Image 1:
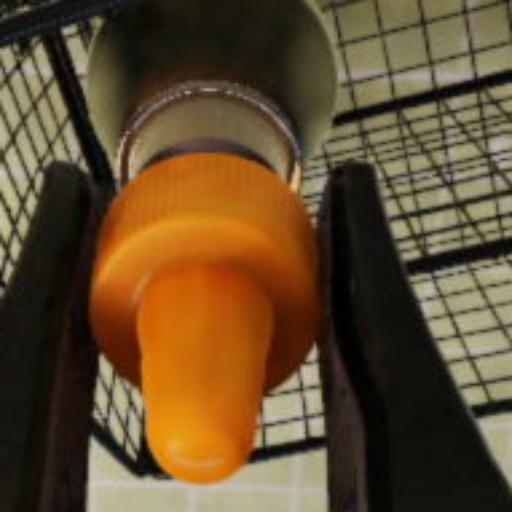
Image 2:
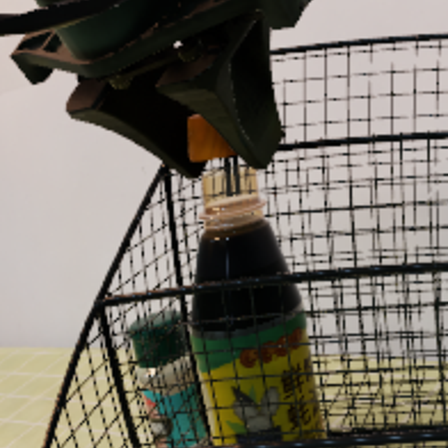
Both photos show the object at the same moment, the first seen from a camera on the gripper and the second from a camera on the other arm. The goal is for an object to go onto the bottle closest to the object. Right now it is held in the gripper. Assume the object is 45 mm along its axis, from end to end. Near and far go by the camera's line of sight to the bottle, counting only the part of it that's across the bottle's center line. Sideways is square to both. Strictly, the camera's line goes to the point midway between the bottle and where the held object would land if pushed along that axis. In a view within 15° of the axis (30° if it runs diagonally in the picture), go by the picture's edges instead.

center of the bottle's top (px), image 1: (208, 180)
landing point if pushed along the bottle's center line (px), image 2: (229, 202)
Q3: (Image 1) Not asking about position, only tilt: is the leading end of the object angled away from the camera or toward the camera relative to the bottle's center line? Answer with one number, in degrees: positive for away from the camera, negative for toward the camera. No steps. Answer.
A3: -1
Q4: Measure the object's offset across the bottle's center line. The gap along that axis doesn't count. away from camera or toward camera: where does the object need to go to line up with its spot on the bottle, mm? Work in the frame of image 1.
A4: toward camera, 1.9 mm
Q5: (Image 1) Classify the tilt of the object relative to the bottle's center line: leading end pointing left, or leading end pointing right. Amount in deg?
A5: 0°
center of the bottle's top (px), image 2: (231, 201)
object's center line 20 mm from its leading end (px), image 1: (204, 327)
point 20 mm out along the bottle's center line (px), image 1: (206, 233)
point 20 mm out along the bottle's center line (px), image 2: (227, 156)
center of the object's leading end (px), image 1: (207, 251)
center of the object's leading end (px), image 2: (224, 152)
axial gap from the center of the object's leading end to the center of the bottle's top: 2.20 cm
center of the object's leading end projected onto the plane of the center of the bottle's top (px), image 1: (209, 191)
